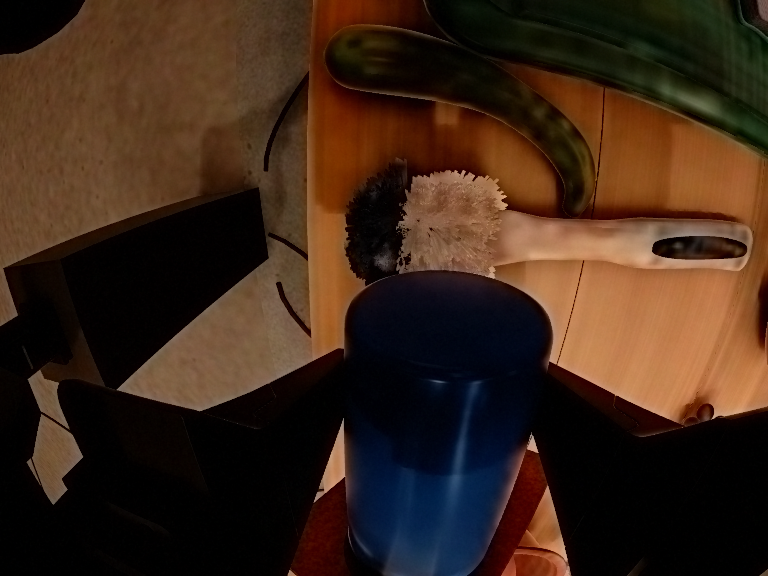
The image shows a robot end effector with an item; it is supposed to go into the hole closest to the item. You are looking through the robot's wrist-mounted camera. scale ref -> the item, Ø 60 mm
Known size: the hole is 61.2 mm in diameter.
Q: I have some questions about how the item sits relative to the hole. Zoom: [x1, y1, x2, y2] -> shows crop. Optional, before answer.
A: [270, 110, 730, 570]
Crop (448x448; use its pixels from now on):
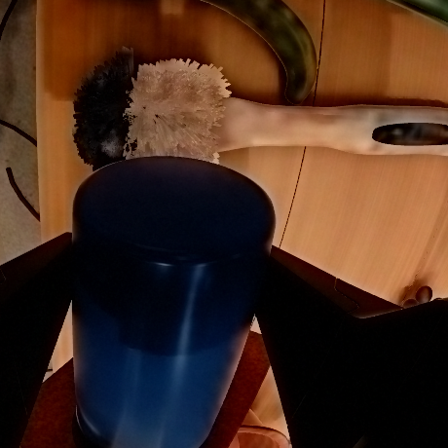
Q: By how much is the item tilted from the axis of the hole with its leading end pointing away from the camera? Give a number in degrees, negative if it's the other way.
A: 3
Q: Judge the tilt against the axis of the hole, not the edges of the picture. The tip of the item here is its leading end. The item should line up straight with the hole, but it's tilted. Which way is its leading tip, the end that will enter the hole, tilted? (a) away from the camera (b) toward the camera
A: a
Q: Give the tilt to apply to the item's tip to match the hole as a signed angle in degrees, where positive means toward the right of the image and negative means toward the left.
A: +2°
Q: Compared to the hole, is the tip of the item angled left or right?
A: Left.
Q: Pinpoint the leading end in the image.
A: x=146, y=406
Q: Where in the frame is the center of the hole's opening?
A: x=138, y=423
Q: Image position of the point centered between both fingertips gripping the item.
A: x=162, y=253
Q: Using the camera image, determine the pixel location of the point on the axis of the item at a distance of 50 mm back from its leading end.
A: x=157, y=338
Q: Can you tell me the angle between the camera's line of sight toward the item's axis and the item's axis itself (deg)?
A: 28°
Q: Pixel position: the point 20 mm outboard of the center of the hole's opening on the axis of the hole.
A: x=140, y=402
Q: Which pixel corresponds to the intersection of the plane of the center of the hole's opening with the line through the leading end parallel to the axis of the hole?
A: x=144, y=423
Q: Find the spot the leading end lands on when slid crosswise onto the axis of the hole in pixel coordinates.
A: x=139, y=406
